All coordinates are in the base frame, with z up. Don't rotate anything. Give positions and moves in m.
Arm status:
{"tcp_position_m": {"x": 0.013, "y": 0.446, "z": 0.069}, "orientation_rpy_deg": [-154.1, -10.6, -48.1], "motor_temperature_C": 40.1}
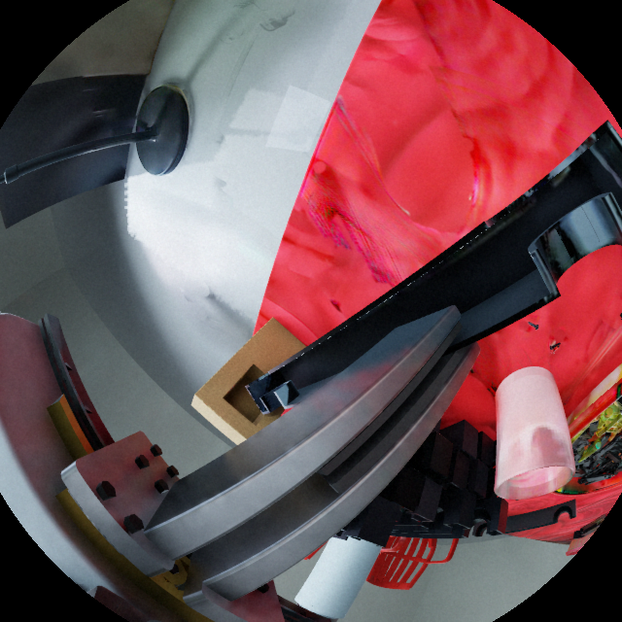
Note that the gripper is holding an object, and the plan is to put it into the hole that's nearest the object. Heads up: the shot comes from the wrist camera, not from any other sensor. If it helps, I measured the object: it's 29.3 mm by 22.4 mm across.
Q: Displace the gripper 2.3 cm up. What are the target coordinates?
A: {"x": 0.013, "y": 0.446, "z": 0.092}
